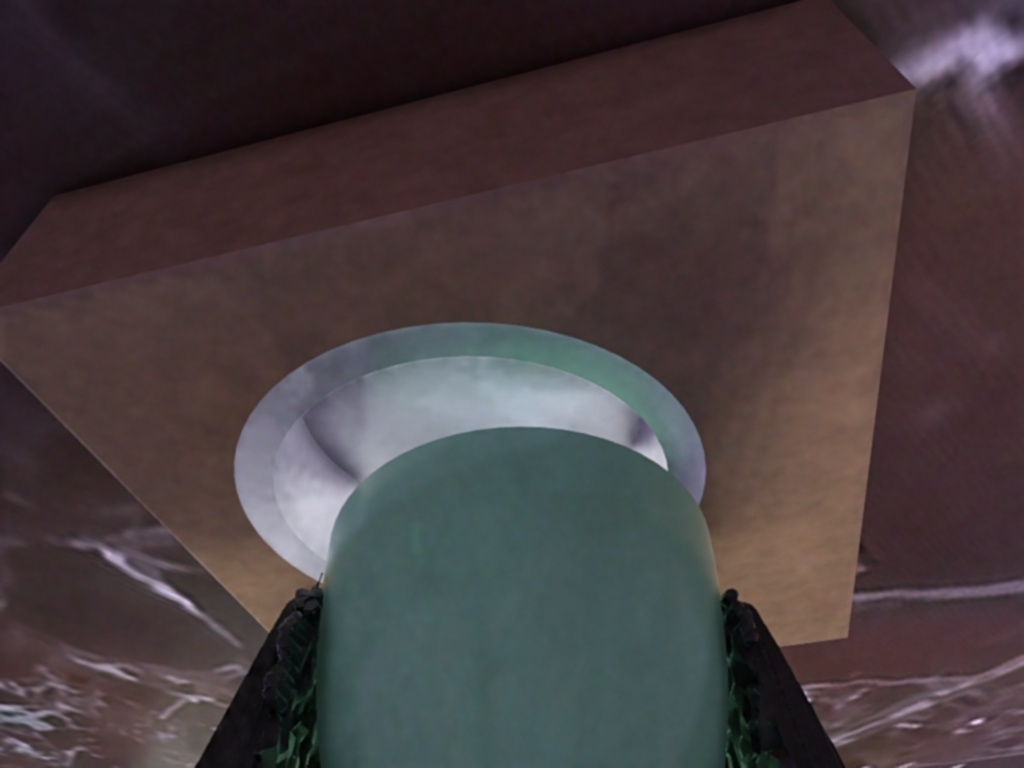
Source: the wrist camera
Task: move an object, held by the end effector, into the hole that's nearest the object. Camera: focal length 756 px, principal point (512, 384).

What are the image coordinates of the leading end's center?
(519, 567)
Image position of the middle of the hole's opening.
(473, 500)
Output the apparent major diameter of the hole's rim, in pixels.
394 px
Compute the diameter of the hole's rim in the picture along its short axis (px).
243 px
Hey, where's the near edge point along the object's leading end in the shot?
(523, 425)
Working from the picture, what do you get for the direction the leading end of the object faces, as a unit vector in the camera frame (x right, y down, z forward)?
[0.00, -0.61, 0.79]
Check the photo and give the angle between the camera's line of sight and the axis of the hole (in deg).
53 degrees
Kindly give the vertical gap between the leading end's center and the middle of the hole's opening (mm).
11 mm
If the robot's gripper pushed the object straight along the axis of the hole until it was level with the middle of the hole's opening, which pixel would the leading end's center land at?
(517, 511)
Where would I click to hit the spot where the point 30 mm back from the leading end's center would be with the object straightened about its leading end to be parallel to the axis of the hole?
(526, 764)
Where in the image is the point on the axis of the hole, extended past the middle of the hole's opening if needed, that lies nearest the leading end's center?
(472, 557)
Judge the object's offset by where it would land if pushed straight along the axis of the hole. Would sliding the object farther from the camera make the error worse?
Yes
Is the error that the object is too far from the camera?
Yes
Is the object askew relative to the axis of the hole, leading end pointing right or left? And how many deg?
right, 1 degree
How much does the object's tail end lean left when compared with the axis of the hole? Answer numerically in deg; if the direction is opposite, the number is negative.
1
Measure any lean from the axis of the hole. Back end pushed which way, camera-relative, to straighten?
Away from the camera.
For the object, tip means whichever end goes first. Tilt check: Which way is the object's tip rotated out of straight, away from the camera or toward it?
The tip is rotated 6° away from the camera.
